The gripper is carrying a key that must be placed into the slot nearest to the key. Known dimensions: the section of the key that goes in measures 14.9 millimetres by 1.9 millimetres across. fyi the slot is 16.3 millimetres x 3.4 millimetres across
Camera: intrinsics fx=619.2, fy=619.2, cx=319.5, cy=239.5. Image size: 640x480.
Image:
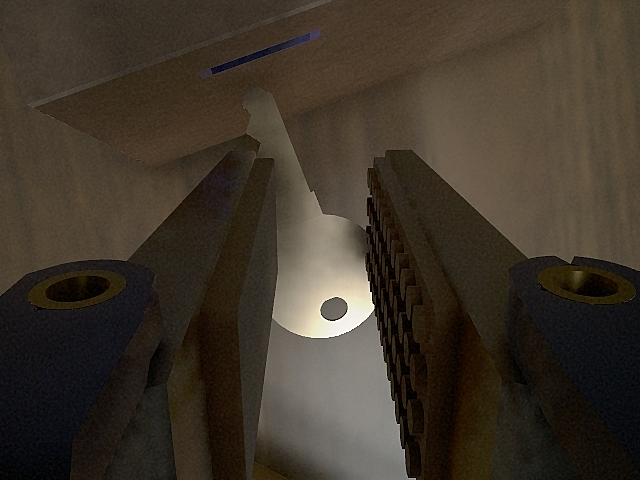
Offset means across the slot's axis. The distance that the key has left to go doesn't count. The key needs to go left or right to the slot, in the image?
Right

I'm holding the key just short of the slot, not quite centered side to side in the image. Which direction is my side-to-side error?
Leftward.

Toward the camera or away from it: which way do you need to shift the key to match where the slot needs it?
Toward

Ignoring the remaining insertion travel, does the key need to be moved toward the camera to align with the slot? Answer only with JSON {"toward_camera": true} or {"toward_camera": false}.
{"toward_camera": true}
